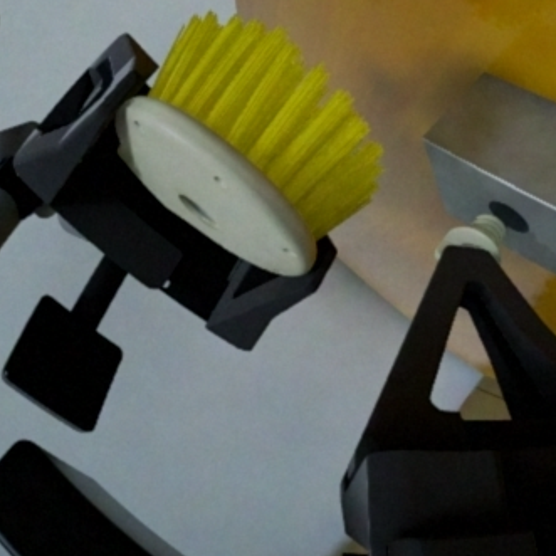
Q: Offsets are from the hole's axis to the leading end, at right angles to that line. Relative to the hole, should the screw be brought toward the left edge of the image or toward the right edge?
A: It should be brought toward the right edge.
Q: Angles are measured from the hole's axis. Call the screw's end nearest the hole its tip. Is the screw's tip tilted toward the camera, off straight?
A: No.
